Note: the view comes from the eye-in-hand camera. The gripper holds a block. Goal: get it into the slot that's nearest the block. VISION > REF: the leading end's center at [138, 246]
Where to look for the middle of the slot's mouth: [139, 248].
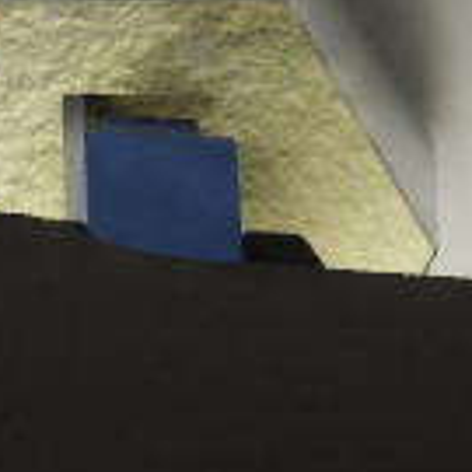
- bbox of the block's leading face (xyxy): [81, 114, 197, 376]
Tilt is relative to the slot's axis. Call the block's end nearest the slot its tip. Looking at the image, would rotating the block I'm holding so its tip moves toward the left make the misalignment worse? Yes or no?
Yes
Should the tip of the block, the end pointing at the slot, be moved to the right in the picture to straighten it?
Yes
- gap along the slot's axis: 1.7 mm
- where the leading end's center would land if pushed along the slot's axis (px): [141, 240]
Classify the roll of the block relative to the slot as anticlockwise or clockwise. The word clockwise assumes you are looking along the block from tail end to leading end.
clockwise
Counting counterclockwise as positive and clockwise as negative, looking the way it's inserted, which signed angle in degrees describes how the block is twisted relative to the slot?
-5°
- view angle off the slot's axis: 16°
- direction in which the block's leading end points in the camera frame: [0.02, -0.25, 0.97]
